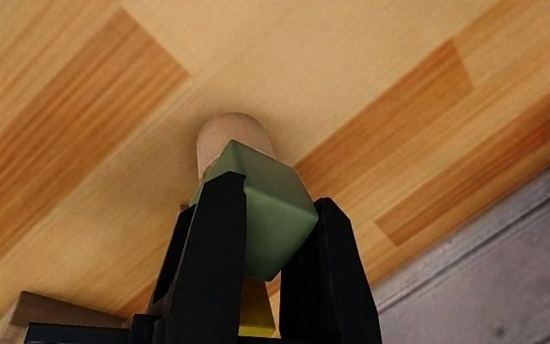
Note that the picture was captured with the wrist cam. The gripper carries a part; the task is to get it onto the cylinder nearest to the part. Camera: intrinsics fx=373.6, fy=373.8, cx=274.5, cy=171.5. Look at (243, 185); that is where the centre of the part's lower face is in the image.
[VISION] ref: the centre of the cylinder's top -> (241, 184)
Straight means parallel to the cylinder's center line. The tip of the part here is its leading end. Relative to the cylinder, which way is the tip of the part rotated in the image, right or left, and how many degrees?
Left, 2 degrees
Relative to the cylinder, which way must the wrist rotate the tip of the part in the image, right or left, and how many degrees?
Right, 2 degrees
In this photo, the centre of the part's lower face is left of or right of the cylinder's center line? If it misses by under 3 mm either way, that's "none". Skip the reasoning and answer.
none
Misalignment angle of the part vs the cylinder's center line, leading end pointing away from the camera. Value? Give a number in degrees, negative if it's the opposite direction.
0
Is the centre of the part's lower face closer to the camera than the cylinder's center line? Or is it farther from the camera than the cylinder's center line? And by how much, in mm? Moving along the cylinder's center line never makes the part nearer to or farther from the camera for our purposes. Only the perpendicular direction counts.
0.3 mm closer
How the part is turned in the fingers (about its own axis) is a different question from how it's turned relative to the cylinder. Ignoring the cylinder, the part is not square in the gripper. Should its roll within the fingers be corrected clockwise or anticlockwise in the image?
Anticlockwise
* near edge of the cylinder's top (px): (233, 149)
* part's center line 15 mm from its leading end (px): (251, 213)
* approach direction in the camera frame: [-0.21, -0.54, 0.81]
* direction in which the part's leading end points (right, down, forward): [-0.24, -0.53, 0.81]
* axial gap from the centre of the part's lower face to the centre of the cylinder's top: 1.2 mm
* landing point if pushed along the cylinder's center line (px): (242, 183)
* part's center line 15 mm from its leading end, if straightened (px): (250, 213)
